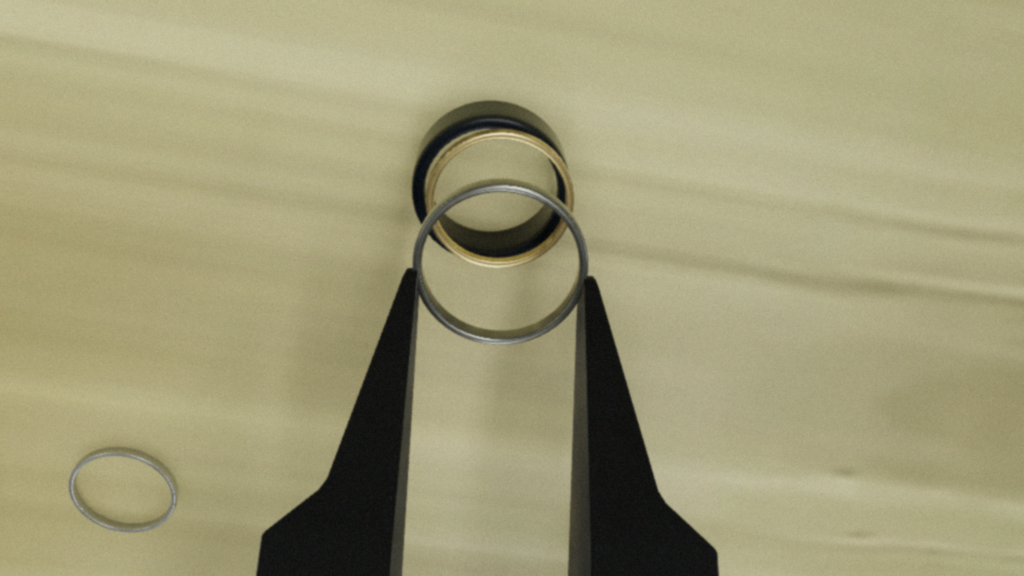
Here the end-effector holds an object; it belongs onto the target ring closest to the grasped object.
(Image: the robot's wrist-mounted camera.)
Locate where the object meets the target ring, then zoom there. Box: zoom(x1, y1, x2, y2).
zoom(250, 10, 650, 410)
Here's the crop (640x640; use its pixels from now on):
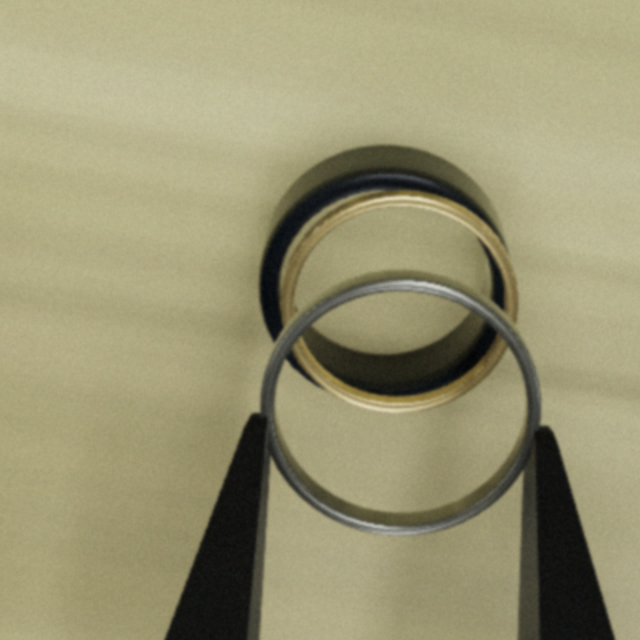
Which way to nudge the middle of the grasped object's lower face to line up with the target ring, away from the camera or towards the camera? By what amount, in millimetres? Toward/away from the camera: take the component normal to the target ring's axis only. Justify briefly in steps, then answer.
Leading end at (400, 400), target ring at (400, 309)
Gap along the axis ≈ 22.9 mm
Pushed straight on, it lands at (394, 280)
Its miss has a component of 28.9 px towards the camera
Scale that way ≈ 10.32 px/mm
Offset = 28.9 / 10.32 = 2.8 mm
Final answer: away, 2.8 mm
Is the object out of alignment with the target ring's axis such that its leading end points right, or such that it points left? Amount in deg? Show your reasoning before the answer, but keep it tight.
Leading end at (400, 400)
10 mm back along its center line: (400, 456)
If it were straight, that would be at (404, 466)
The difference has a component of 2.9 px left
At about 14.31 px/mm, that's 2.9 / 14.31 = 0.2 mm
Its back end leans asin(0.2 / 10) = 1° that way, so its leading end points right
Final answer: right, 1 deg
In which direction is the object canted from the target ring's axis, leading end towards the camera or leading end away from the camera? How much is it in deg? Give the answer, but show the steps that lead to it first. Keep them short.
If it were straight, the object would be seen about 28° from end-on
It's seen about 23° from end-on
Its back end leans 28 - 23 = 5° towards the camera, so its leading end points away from the camera
Final answer: away, 5 deg
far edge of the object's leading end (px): (407, 522)
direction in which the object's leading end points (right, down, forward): [-0.01, -0.42, 0.91]
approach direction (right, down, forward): [-0.03, -0.49, 0.87]
